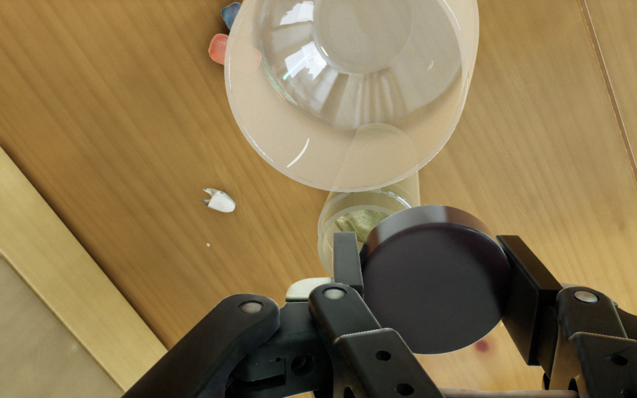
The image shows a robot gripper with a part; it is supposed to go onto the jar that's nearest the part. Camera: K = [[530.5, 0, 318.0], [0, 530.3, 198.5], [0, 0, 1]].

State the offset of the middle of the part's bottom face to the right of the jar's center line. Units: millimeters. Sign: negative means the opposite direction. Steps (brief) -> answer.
Leading end at (427, 270), jar at (367, 249)
Gap along the axis ≈ 35.9 mm
Pushed straight on, it lands at (422, 213)
Its miss has a component of 54.1 px to the right
Scale that way ≈ 2.74 px/mm
Offset = 54.1 / 2.74 = 19.7 mm
So: +19.7
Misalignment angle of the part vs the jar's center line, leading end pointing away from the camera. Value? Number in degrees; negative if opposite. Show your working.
If it were straight, the part would be seen about 35° from end-on
It's seen about 33° from end-on
Its tail end leans 35 - 33 = 2° nearer to the camera, so its leading end points further from the camera
So: +2
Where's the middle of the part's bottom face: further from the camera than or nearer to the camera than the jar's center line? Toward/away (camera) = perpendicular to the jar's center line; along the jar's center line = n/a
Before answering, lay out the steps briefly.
Leading end at (427, 270), jar at (367, 249)
Gap along the axis ≈ 35.9 mm
Pushed straight on, it lands at (422, 213)
Its miss has a component of 38.0 px nearer to the camera
Scale that way ≈ 2.33 px/mm
Offset = 38.0 / 2.33 = 16.3 mm
So: Nearer
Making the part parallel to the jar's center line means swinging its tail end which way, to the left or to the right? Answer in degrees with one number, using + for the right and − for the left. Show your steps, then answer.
Leading end at (427, 270)
10 mm back along its center line: (432, 289)
If it were straight, that would be at (428, 291)
The difference has a component of 4.3 px to the right
At about 3.61 px/mm, that's 4.3 / 3.61 = 1.2 mm
Its tail end leans asin(1.2 / 10) = 7° that way, so its leading end points to the left
So: -7
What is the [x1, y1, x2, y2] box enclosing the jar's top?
[317, 205, 418, 290]
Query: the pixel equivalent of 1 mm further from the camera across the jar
2.2
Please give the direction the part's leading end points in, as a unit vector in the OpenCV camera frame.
[0.02, -0.41, 0.91]
